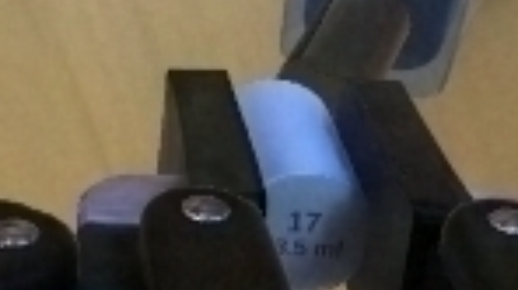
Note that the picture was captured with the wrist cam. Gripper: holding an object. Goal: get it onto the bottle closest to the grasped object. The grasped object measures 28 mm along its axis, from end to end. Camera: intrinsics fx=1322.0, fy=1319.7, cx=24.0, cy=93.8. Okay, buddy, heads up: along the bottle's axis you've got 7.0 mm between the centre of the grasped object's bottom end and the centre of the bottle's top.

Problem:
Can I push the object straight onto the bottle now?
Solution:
Not yet. Swing the object's rear end 20° to the left and 18° away from the viewer, pivoting on its leading end. Shift the object 3.1 mm to the right and 4.9 mm toward the viewer. Then guide it straight on.
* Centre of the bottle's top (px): (319, 98)
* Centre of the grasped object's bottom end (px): (269, 138)
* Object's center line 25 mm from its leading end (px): (299, 226)
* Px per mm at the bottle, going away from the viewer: 6.2
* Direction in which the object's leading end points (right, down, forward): [0.03, -0.39, 0.92]
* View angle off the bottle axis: 33°
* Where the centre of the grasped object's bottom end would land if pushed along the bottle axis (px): (284, 112)
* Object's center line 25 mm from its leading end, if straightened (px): (205, 242)
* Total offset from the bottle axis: 5.8 mm
